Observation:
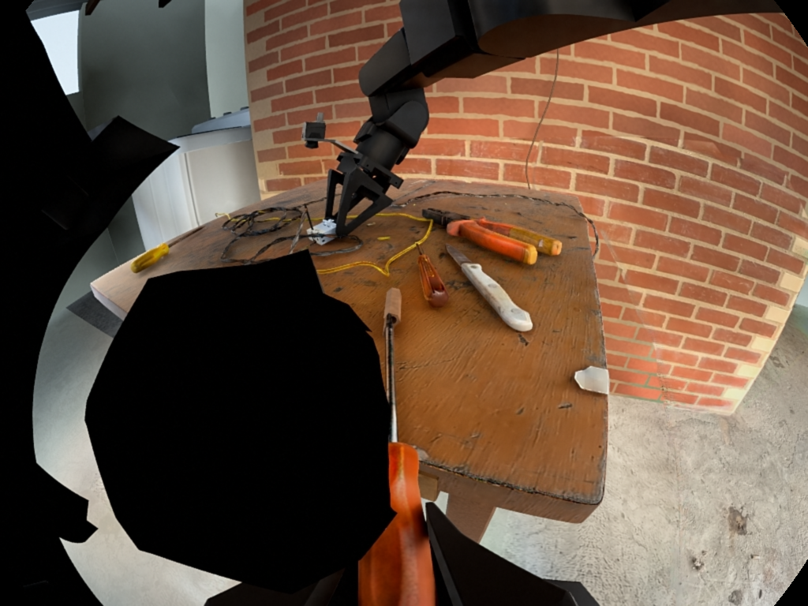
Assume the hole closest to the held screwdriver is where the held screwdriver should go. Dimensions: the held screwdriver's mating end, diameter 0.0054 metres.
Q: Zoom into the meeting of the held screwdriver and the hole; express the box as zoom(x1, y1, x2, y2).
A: zoom(350, 260, 450, 360)
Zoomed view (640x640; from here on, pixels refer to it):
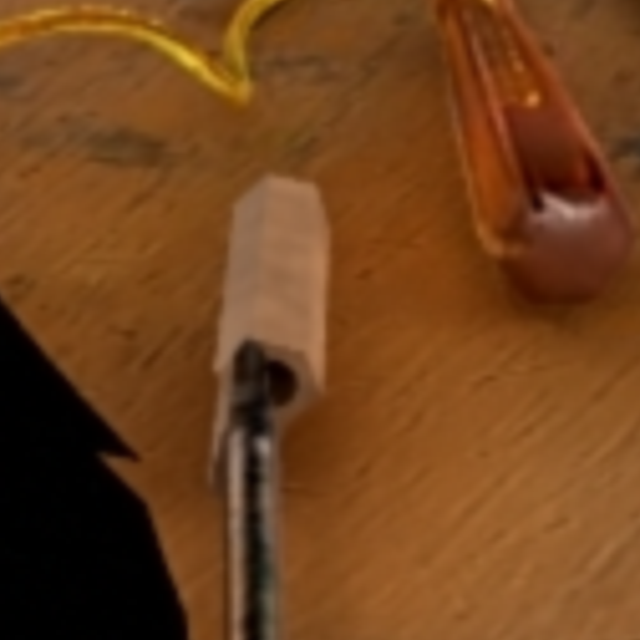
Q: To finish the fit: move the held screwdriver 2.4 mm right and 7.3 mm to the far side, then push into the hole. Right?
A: Not yet. Tilt the held screwdriver's tail end 3.8° left, pivoting on its leading end. Then make that move, and guide it straight in.
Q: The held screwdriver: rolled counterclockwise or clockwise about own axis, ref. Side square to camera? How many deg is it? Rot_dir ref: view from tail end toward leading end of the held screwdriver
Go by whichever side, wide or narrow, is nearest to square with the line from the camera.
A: Hard to tell from this view: probably between 3.0° clockwise and 26.0° counterclockwise. I'd look again from closer, or from another side.
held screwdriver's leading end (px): (249, 341)
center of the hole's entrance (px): (268, 383)
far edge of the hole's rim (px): (266, 408)
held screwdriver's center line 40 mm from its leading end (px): (255, 593)
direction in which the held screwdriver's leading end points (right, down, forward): [-0.05, -0.53, 0.84]
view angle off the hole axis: 34.0°
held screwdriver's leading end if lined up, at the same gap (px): (267, 401)
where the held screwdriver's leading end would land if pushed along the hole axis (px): (250, 324)
